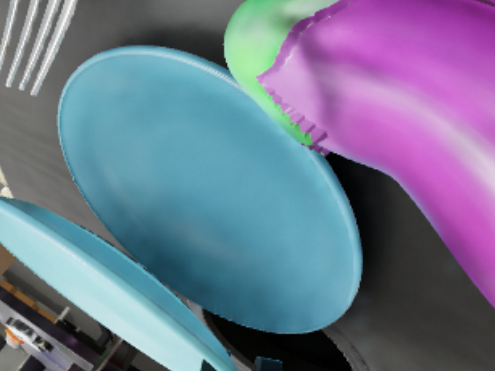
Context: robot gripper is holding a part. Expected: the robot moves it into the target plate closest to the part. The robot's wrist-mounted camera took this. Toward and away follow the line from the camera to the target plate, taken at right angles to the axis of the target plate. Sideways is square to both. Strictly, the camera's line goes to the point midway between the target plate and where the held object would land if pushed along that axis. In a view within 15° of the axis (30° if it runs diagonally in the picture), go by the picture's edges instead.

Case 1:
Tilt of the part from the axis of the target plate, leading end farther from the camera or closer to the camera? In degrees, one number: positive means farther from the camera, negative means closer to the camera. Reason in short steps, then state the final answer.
Leading end at [124, 276]
10 mm back along its center line: [104, 304]
If it were straight, that would be at [102, 302]
The difference has a component of 1.5 px farther from the camera
At about 0.95 px/mm, that's 1.5 / 0.95 = 1.6 mm
Its tail end leans asin(1.6 / 10) = 9° that way, so its leading end points closer to the camera
Final answer: -9
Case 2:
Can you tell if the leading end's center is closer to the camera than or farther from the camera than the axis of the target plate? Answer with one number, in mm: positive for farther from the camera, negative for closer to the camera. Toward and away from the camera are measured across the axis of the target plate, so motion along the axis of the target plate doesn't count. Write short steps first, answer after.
Leading end at [124, 276], target plate at [186, 212]
Gap along the axis ≈ 20.1 mm
Pushed straight in, it lands at [166, 229]
Its miss has a component of 26.3 px farther from the camera
Scale that way ≈ 1.69 px/mm
Offset = 26.3 / 1.69 = 15.6 mm
Final answer: +15.6
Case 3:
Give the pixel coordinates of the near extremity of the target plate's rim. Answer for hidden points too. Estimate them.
[275, 123]
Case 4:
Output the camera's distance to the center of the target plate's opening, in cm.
12.7 cm
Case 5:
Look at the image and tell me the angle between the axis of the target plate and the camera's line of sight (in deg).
59
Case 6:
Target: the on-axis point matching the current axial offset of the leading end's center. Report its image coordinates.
[141, 263]
